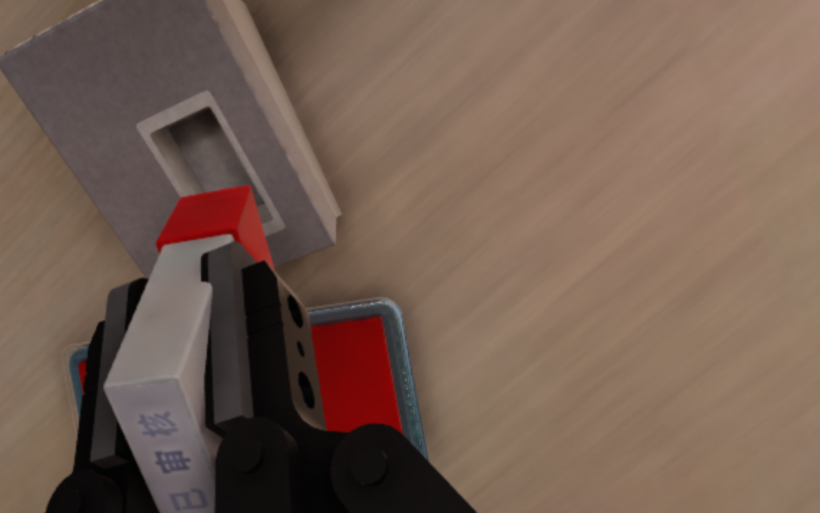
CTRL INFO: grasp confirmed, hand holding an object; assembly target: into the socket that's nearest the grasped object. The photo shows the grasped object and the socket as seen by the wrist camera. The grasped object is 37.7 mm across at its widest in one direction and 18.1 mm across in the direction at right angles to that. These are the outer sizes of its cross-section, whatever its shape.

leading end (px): (235, 257)
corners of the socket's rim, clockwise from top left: (148, 134), (209, 105), (274, 219), (216, 242)
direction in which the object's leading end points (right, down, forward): [0.10, -0.45, 0.89]
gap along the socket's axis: 34 mm
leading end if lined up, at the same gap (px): (190, 238)
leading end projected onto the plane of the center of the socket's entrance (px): (251, 194)

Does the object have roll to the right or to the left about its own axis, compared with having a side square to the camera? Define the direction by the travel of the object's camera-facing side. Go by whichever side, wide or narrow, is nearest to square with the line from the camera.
left

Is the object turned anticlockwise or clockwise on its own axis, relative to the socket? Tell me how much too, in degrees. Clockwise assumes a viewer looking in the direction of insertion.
clockwise, 13 degrees

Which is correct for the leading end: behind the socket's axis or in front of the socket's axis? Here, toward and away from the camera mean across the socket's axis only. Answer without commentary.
behind

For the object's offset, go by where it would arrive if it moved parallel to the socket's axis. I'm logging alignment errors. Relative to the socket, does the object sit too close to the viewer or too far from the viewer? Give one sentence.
It sits too far from the viewer.

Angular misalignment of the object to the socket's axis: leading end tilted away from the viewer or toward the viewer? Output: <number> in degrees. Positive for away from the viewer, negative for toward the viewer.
+2

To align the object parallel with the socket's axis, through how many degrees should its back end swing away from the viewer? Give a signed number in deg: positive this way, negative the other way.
+2

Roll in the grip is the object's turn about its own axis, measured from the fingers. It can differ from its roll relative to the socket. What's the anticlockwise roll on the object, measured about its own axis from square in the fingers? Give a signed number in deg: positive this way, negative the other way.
-12

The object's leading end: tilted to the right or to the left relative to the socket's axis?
right

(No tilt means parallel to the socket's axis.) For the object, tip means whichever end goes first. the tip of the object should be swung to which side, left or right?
left
